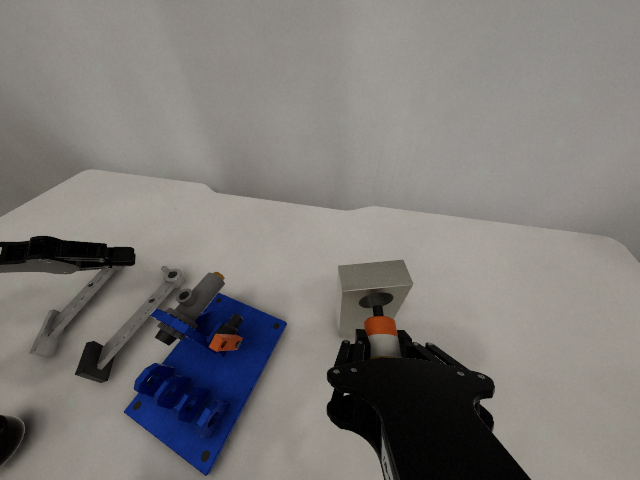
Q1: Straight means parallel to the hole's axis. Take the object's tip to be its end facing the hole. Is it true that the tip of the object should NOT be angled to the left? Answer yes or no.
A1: no

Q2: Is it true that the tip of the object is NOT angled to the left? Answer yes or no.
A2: yes

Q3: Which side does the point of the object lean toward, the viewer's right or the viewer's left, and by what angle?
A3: The viewer's right, 7.7°
